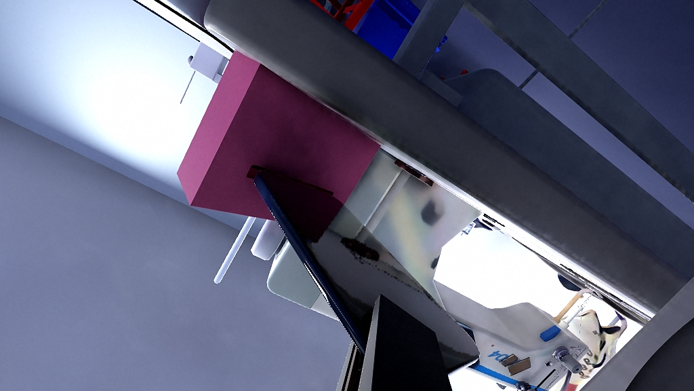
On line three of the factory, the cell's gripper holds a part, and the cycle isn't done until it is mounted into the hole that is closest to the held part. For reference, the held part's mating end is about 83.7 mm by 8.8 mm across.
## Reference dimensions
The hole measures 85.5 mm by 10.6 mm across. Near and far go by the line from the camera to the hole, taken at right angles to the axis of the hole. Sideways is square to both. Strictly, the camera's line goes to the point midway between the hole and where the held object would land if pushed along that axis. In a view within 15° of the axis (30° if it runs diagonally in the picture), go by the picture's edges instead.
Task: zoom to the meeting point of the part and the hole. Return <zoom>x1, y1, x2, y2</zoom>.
<zoom>220, 11, 600, 391</zoom>
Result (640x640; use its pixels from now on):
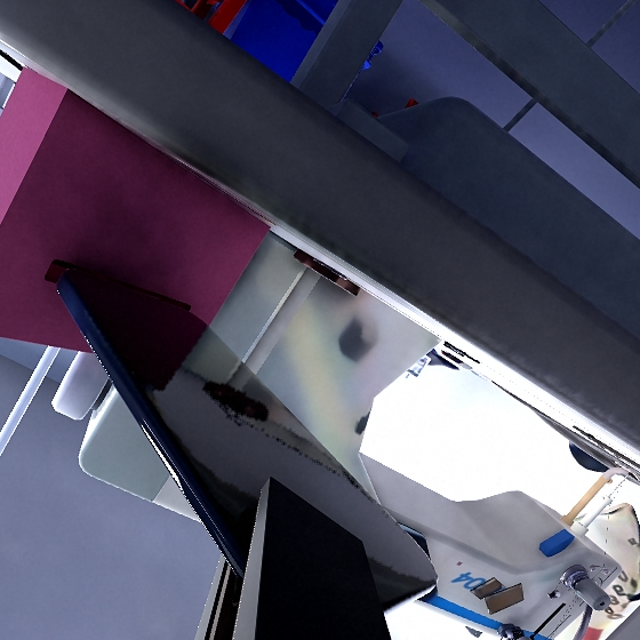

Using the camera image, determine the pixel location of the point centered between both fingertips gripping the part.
(292, 541)

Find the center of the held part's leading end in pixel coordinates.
(131, 297)

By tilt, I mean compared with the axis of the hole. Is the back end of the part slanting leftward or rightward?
It slants leftward.

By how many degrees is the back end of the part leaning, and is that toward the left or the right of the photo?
3°, toward the left.

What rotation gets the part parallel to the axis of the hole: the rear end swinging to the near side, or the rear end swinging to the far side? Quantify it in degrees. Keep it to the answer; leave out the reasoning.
Far side, 4°

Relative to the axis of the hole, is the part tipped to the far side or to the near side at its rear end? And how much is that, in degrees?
Near side, 4°

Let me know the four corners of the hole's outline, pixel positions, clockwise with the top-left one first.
(54, 257), (192, 305), (182, 321), (42, 279)

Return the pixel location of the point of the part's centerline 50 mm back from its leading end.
(182, 357)

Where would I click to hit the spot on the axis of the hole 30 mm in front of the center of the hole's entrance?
(160, 327)

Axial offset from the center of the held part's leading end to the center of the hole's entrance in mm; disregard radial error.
3 mm

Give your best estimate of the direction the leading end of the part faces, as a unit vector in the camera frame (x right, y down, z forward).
[-0.53, -0.50, 0.69]

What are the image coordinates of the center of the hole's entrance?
(128, 294)
